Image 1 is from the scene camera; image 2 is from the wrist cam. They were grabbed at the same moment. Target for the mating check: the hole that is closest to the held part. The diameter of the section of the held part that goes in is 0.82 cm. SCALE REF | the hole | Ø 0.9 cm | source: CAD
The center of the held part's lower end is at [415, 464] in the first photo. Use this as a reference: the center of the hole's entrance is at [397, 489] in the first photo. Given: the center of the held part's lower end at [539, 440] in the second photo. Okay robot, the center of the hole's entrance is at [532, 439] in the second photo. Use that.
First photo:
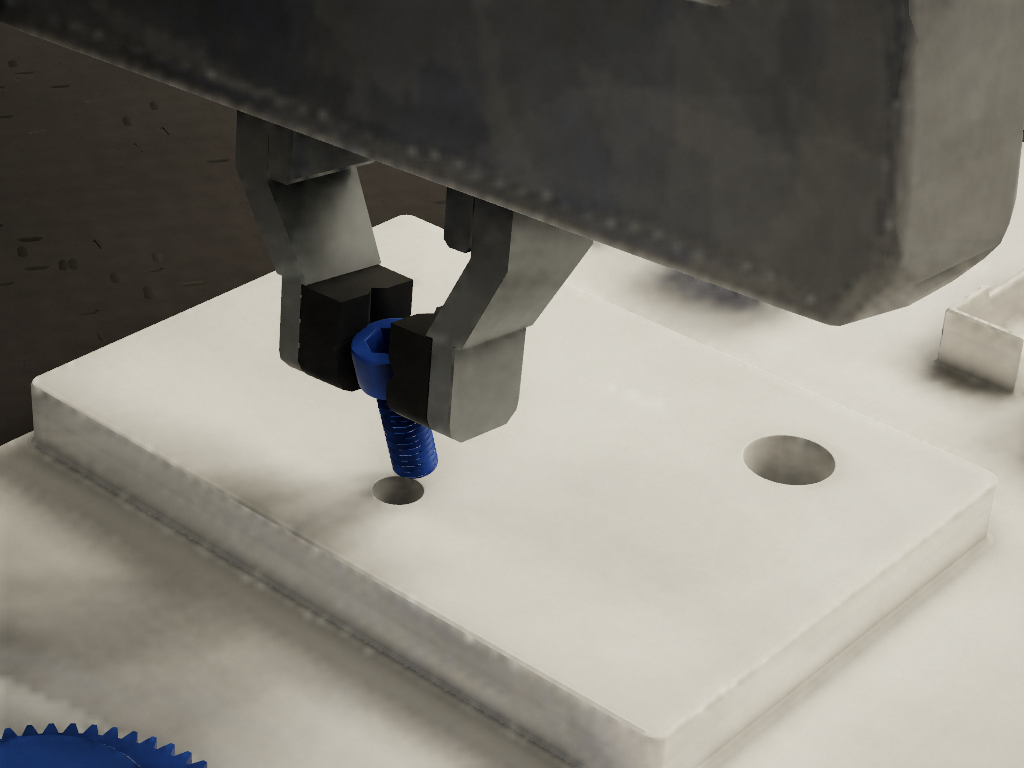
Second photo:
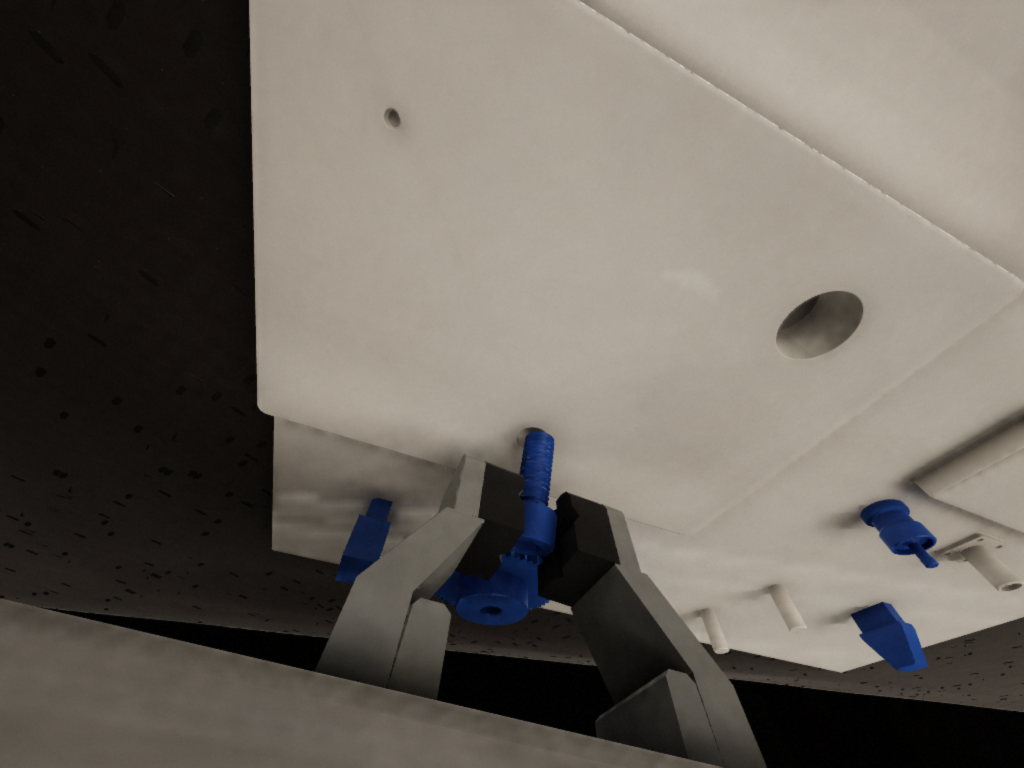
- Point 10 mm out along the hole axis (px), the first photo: [399, 441]
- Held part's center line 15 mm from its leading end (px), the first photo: [401, 400]
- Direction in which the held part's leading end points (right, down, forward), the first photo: [0.14, 0.76, 0.63]
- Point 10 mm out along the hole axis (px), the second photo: [532, 466]
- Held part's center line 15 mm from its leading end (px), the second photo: [533, 490]
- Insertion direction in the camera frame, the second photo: [0.03, -0.59, 0.80]
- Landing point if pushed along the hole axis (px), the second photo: [539, 430]
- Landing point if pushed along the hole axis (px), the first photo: [415, 482]

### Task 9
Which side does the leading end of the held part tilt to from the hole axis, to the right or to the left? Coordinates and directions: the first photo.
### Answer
Right

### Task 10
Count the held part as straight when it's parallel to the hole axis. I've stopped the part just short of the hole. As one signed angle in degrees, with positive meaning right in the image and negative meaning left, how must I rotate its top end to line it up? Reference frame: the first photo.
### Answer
11°

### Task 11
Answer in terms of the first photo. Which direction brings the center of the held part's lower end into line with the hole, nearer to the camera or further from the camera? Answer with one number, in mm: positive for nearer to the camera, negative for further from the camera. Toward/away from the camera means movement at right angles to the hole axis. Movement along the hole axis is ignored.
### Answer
2.6

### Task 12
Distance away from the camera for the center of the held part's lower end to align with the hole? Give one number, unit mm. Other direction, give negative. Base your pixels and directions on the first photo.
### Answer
-2.6

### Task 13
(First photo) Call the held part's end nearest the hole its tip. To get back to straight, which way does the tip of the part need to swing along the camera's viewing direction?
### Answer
Toward the camera

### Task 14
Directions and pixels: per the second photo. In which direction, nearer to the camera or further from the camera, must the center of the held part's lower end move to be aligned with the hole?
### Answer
Further

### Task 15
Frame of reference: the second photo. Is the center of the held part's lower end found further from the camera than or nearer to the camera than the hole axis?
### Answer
Nearer
